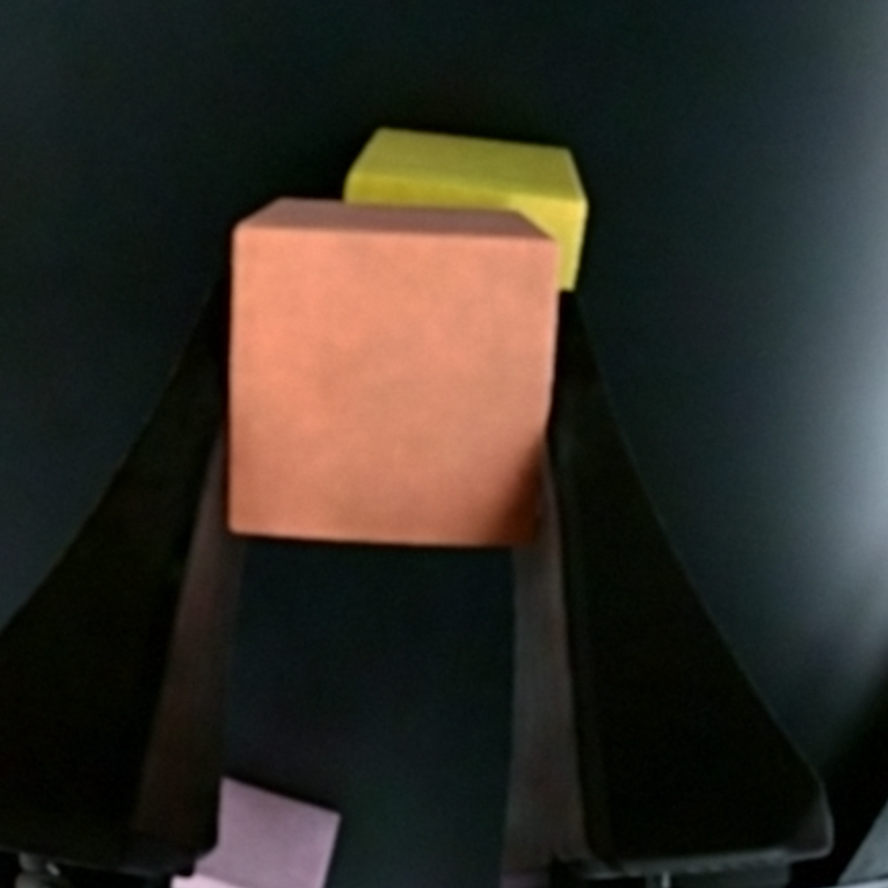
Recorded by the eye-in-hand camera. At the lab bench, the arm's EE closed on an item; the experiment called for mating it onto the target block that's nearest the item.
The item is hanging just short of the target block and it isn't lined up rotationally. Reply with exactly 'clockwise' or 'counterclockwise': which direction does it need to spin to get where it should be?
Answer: clockwise
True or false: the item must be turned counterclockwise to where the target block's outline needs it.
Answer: False
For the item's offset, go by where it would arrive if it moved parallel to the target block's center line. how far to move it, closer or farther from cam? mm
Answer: closer, 4 mm
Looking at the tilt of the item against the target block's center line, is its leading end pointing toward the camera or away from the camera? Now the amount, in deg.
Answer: 11° away
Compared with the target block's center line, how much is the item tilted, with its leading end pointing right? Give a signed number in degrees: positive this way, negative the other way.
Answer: -4
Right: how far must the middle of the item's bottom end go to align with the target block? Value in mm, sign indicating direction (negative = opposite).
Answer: 7
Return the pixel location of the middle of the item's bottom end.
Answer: (393, 327)
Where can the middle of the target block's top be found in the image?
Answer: (451, 299)
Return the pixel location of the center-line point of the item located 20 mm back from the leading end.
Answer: (392, 361)
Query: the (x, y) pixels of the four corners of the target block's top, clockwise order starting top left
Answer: (343, 170), (587, 200), (549, 418), (324, 387)
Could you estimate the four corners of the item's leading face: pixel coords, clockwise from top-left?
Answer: (275, 198), (522, 208), (506, 448), (269, 437)
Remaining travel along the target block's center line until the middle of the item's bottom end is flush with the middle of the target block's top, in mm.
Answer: 6 mm
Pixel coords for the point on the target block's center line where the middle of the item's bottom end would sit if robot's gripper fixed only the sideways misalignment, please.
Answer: (448, 315)
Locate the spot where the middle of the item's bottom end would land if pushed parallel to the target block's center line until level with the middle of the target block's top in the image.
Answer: (398, 311)
